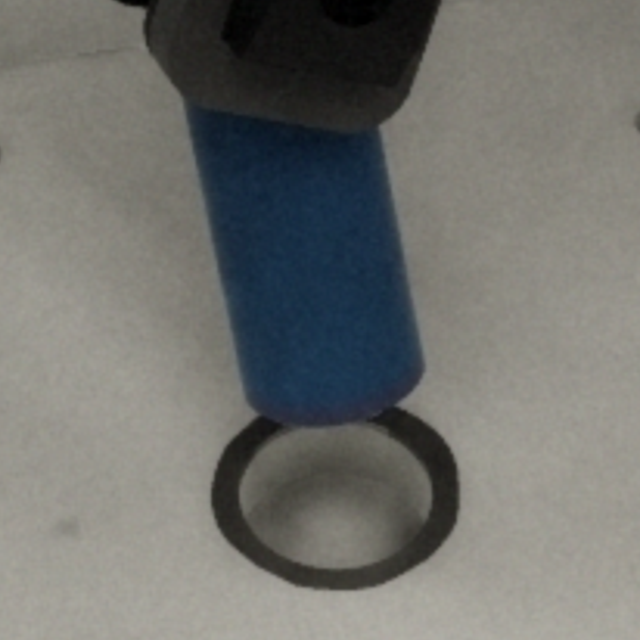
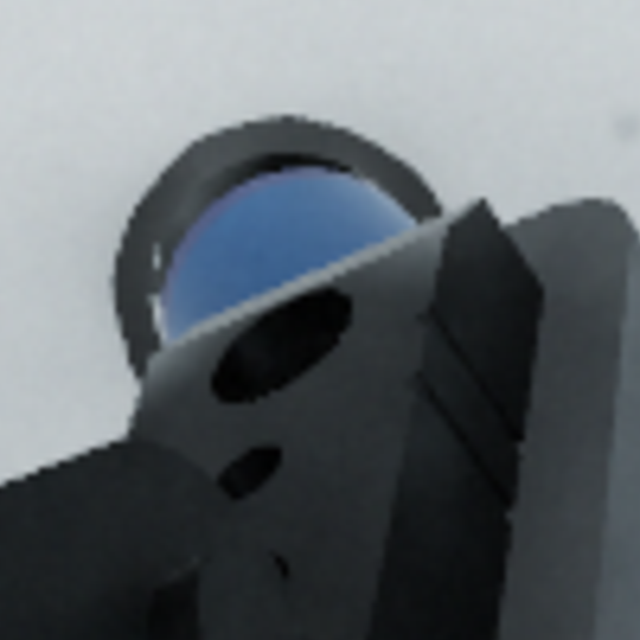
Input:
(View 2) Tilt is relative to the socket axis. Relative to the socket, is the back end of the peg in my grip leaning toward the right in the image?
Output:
Yes
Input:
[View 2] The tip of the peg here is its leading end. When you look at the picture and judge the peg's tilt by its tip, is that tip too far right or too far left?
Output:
The tip is too far left.
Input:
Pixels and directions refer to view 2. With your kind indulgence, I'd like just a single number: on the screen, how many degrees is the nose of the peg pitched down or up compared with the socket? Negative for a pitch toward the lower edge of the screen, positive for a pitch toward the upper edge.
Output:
+16°
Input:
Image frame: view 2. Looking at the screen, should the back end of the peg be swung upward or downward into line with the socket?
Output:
upward
